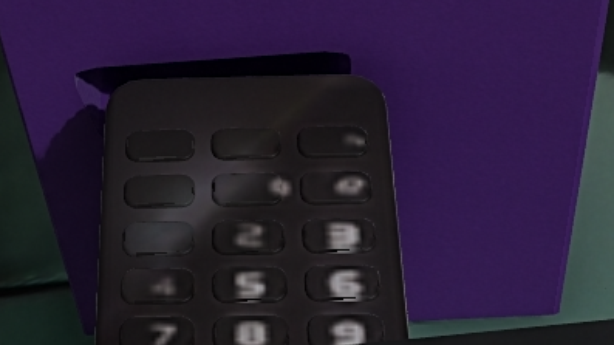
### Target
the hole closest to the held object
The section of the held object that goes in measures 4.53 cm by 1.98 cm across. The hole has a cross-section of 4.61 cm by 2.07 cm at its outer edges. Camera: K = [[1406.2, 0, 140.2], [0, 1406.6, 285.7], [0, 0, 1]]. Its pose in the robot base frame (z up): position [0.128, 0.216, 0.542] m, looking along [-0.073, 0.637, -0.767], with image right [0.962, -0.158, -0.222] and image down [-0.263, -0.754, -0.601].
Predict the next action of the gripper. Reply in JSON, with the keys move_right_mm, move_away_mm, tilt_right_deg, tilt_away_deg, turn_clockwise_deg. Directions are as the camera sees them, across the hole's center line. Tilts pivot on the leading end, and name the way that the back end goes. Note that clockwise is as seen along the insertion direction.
{"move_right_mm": -4.9, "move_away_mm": 2.2, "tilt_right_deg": -1, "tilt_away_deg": -4, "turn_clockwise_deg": -5}
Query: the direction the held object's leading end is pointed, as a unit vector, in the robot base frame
[0.20, 0.98, 0.08]
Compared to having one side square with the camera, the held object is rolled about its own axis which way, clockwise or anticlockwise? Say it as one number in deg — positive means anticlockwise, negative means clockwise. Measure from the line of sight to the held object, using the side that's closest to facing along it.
-1
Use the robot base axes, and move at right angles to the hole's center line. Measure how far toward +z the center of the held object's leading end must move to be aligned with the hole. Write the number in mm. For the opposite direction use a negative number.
-1.3
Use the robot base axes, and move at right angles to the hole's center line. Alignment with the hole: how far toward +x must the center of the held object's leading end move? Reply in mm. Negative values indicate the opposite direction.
-5.1
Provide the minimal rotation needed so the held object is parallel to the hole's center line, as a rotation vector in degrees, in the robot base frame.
[-4, 1, 0]
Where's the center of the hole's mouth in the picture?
[215, 104]
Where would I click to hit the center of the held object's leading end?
[244, 109]
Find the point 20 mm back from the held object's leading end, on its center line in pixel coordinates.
[246, 204]
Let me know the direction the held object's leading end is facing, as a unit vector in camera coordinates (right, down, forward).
[0.02, -0.84, 0.55]
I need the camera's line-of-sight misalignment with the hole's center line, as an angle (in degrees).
45
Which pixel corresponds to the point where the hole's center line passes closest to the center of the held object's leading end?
[215, 118]
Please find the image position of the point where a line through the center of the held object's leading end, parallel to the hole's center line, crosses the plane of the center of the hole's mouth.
[244, 94]
